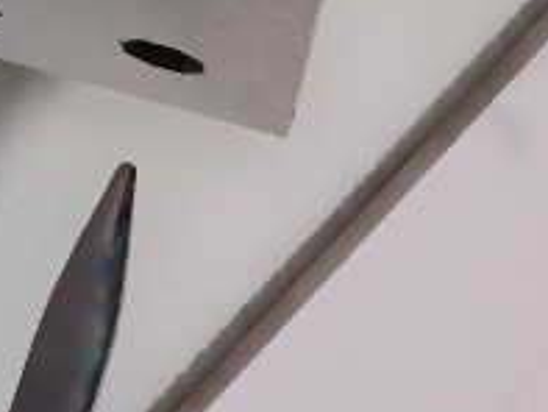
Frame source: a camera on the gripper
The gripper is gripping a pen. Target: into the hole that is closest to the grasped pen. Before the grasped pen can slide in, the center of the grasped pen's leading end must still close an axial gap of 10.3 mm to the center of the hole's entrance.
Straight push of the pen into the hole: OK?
No. Tilt the pen's back end 2 deg toward the camera, pivoting on its leading end. Shift the pen 3.5 mm toward the camera. Then slide it straight in.
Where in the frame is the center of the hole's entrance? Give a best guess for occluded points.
(162, 57)
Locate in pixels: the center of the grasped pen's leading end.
(129, 162)
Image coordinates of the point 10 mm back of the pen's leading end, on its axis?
(98, 262)
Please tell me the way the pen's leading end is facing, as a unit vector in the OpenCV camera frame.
[0.29, -0.92, 0.27]
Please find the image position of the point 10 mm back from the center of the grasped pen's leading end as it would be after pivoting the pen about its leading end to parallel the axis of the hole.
(98, 262)
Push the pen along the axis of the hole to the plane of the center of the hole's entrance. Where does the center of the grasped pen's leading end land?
(159, 65)
